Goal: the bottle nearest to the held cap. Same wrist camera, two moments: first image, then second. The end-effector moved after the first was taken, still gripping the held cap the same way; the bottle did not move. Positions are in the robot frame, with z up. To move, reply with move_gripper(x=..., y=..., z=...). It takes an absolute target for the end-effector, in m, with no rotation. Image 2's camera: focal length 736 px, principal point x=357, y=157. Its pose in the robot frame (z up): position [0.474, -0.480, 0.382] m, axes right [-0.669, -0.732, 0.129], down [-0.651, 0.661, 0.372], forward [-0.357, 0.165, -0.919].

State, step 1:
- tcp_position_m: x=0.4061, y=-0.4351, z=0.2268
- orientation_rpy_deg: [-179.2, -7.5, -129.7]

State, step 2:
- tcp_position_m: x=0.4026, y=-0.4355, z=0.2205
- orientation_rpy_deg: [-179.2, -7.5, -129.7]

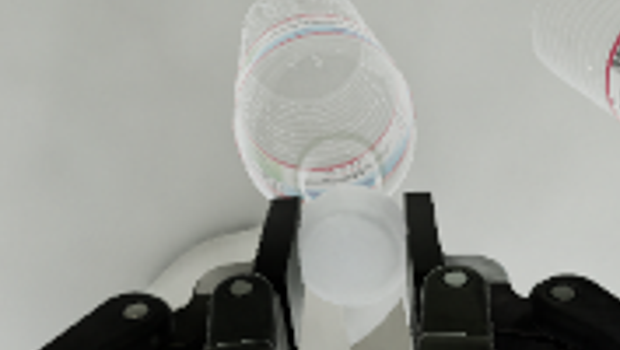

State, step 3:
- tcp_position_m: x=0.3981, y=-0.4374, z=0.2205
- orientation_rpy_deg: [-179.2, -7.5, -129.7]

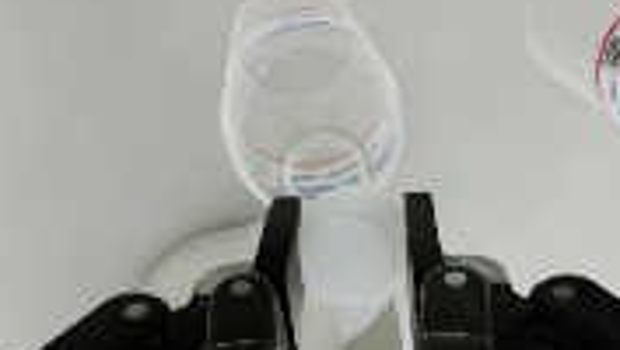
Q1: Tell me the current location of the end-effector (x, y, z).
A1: x=0.3981, y=-0.4374, z=0.2205
